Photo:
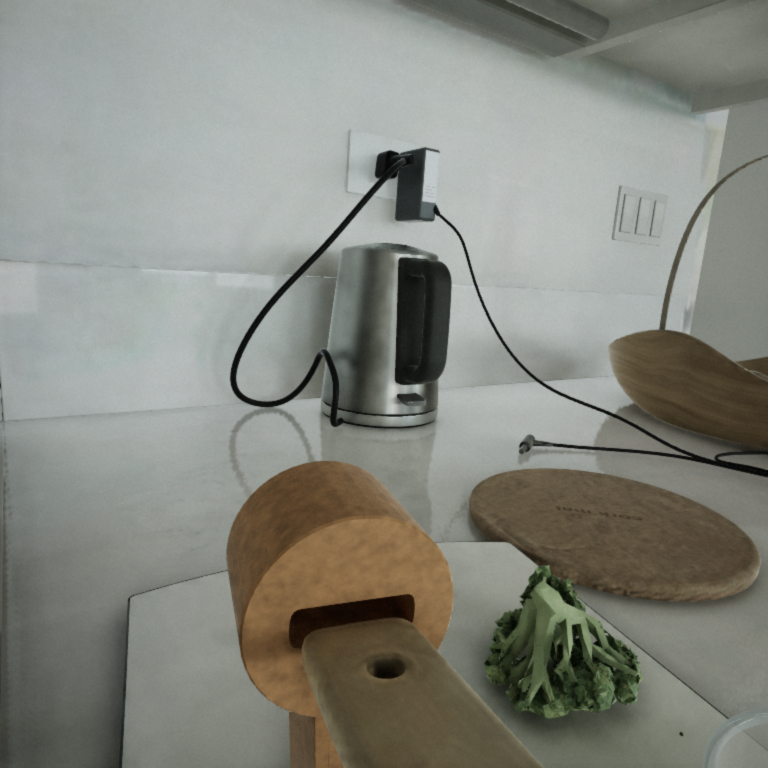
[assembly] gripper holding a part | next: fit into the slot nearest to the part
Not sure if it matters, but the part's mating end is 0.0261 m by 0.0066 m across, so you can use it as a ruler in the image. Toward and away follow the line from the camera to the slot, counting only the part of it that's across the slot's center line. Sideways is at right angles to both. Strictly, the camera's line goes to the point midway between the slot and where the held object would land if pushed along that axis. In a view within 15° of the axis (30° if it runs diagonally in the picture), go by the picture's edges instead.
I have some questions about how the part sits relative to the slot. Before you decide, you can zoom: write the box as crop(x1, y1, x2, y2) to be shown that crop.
crop(200, 488, 480, 768)
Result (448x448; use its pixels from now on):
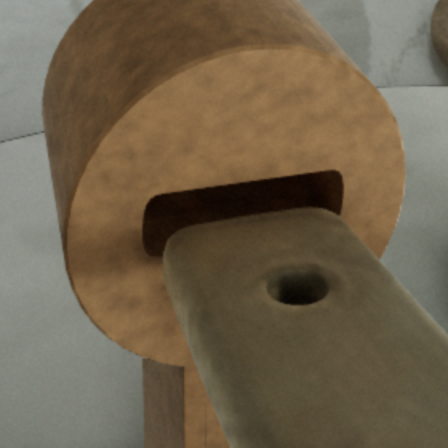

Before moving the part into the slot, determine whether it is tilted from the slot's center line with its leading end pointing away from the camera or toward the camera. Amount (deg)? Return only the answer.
8° away

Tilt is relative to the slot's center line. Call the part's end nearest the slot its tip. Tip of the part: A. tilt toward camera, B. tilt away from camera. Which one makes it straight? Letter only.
A

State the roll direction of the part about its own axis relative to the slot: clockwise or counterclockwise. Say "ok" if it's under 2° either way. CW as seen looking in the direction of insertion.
ok

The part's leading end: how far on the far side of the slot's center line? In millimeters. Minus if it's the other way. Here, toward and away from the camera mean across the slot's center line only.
2

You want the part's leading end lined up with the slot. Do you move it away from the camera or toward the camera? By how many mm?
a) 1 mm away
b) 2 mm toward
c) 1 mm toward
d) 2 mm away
b

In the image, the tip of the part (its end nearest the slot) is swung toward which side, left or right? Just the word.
left

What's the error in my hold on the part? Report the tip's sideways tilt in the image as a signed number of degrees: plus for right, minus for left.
-5°

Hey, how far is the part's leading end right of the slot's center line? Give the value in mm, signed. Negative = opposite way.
-1

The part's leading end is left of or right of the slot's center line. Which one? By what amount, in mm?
1 mm left
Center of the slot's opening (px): (246, 212)
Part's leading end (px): (245, 233)
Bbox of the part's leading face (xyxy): [168, 202, 318, 264]
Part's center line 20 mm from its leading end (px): (297, 312)
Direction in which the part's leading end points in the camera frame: [-0.35, -0.06, 0.93]

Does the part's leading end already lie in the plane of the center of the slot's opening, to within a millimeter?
Yes
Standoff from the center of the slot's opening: 1 mm
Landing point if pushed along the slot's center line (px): (244, 230)
